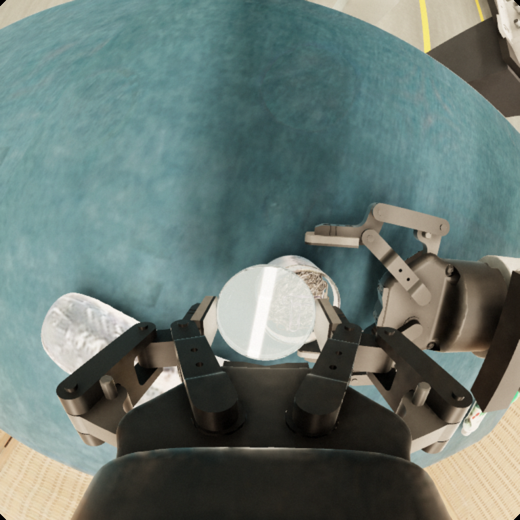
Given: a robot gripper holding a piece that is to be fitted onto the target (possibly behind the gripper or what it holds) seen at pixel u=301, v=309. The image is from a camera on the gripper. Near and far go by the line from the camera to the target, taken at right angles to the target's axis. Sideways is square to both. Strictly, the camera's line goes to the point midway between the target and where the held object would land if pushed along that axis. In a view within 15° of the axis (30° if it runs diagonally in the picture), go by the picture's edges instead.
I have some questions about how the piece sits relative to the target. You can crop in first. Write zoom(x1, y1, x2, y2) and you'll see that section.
zoom(130, 170, 390, 430)
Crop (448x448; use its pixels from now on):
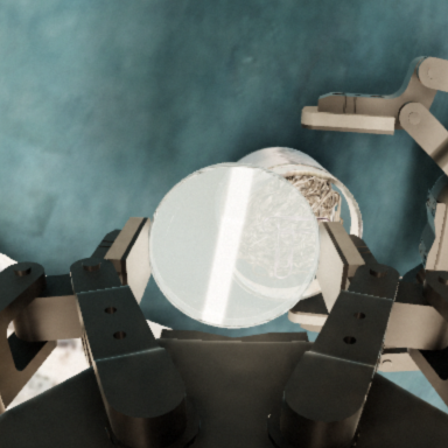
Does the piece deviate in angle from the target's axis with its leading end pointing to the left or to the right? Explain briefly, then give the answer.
Leading end at [234, 245]
10 mm back along its center line: [234, 254]
If it were straight, that would be at [237, 258]
The difference has a component of 1.8 px to the left
At about 2.91 px/mm, that's 1.8 / 2.91 = 0.6 mm
Its back end leans asin(0.6 / 10) = 3° that way, so its leading end points to the right
Final answer: right
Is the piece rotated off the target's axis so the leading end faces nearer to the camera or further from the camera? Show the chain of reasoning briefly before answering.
Leading end at [234, 245]
10 mm back along its center line: [234, 254]
If it were straight, that would be at [237, 258]
The difference has a component of 4.4 px nearer to the camera
At about 2.54 px/mm, that's 4.4 / 2.54 = 1.7 mm
Its back end leans asin(1.7 / 10) = 10° that way, so its leading end points further from the camera
Final answer: further
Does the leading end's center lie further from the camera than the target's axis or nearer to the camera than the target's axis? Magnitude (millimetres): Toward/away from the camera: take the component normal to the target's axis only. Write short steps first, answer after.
Leading end at [234, 245], target at [295, 240]
Gap along the axis ≈ 6.6 mm
Pushed straight on, it lands at [232, 237]
Its miss has a component of 28.1 px nearer to the camera
Scale that way ≈ 2.29 px/mm
Offset = 28.1 / 2.29 = 12.3 mm
Final answer: 12.3 mm nearer
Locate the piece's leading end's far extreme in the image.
[264, 313]
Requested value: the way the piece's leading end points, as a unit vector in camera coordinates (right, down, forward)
[0.02, -0.12, 0.99]
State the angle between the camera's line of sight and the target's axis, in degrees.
30
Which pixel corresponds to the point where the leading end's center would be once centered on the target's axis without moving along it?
[299, 248]
